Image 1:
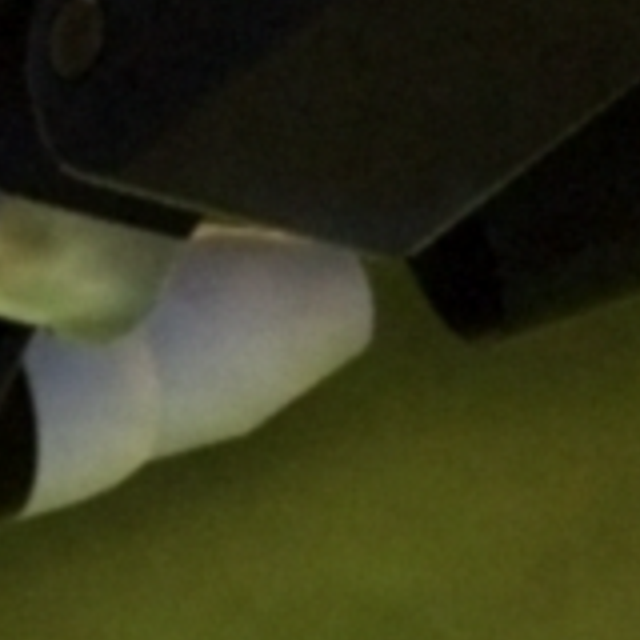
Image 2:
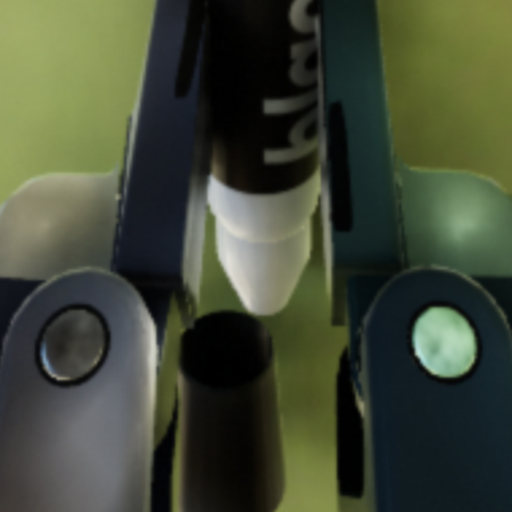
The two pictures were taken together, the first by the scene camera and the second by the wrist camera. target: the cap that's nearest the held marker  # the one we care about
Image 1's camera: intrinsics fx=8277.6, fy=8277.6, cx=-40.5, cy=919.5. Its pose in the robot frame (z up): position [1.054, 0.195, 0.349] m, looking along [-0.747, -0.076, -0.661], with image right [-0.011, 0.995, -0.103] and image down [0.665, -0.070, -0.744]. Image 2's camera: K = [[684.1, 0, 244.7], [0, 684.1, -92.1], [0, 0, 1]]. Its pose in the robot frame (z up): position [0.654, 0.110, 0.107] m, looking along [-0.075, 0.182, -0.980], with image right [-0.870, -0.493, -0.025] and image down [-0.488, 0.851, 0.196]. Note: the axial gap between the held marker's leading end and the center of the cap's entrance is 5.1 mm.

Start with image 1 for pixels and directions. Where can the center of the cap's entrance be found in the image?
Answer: [448, 242]

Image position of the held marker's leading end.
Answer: [341, 294]

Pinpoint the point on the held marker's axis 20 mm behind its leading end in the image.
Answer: [84, 364]

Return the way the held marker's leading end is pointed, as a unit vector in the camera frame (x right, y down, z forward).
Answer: [0.87, -0.26, 0.42]

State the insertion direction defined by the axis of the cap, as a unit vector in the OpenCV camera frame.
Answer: [0.86, -0.40, 0.30]

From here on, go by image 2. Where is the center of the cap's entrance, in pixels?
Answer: [225, 348]

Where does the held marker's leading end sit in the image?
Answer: [264, 292]

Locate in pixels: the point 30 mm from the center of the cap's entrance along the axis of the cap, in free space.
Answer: [222, 170]

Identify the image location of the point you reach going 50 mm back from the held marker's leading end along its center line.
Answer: [260, 21]

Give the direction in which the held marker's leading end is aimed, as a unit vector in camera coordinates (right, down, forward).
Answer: [0.02, 0.93, 0.36]

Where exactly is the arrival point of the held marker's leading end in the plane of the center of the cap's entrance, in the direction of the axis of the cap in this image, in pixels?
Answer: [264, 320]

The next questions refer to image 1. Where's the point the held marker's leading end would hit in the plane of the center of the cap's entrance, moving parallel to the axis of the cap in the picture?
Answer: [406, 265]

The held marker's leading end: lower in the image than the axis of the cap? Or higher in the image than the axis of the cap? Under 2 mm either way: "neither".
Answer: neither

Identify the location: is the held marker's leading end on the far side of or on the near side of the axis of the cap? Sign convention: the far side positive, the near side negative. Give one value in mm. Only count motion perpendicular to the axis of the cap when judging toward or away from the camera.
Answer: +8

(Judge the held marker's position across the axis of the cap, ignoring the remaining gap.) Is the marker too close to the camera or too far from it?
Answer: Too far

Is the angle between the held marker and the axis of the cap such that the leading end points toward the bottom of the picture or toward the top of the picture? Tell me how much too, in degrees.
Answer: Down, 8°

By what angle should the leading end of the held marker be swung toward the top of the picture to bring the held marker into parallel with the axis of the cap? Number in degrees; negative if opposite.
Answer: +8

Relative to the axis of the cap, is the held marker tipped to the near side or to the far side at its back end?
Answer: Near side

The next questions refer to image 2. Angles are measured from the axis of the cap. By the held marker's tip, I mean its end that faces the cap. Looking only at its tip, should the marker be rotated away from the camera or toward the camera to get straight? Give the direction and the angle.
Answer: Toward the camera, 11°

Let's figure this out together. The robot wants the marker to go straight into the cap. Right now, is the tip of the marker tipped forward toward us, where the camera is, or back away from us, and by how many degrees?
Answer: Back away from us, 11 degrees.
